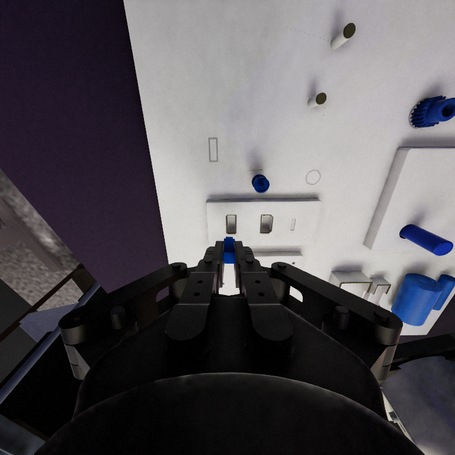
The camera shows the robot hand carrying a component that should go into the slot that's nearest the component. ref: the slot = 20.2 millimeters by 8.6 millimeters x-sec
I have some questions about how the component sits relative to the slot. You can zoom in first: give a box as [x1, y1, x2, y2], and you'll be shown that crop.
[180, 180, 280, 280]
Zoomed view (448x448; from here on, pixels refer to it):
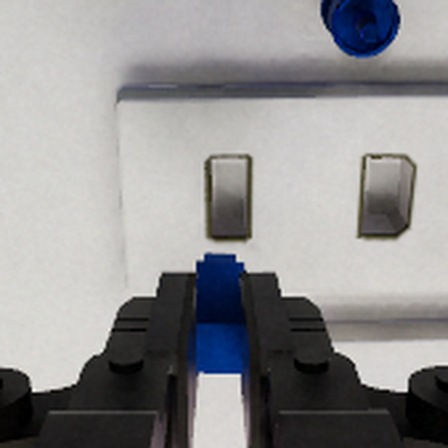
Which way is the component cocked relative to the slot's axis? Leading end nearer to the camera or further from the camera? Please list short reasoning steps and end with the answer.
Leading end at (220, 293)
20 mm back along its center line: (221, 334)
If it were straight, that would be at (223, 349)
The difference has a component of 13.9 px nearer to the camera
At about 4.55 px/mm, that's 13.9 / 4.55 = 3.1 mm
Its tail end leans asin(3.1 / 20) = 9° that way, so its leading end points further from the camera
Answer: Further
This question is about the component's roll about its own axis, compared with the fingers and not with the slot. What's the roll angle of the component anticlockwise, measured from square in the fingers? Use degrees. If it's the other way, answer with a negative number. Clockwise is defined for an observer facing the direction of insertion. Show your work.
Across its leading end, its midline runs from (204, 293) to (236, 293)
Square in the fingers, that would run from (204, 293) to (236, 293)
So it's rolled about 0°
Answer: 0
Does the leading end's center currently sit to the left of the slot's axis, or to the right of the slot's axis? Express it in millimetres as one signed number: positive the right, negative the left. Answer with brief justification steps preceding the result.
Leading end at (220, 293), slot at (229, 199)
Gap along the axis ≈ 29.8 mm
Pushed straight in, it lands at (217, 229)
Its miss has a component of 14.3 px to the left
Scale that way ≈ 4.23 px/mm
Offset = 14.3 / 4.23 = 3.4 mm
Answer: -3.4
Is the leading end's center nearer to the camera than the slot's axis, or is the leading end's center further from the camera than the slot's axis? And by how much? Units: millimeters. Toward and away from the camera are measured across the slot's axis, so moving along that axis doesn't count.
7.6 mm further
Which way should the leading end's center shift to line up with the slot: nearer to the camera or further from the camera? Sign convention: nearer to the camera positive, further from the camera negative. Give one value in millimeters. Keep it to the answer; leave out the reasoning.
7.6
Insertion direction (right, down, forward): [-0.02, -0.43, 0.90]
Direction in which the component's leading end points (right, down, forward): [0.00, -0.28, 0.96]
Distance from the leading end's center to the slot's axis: 8.3 mm
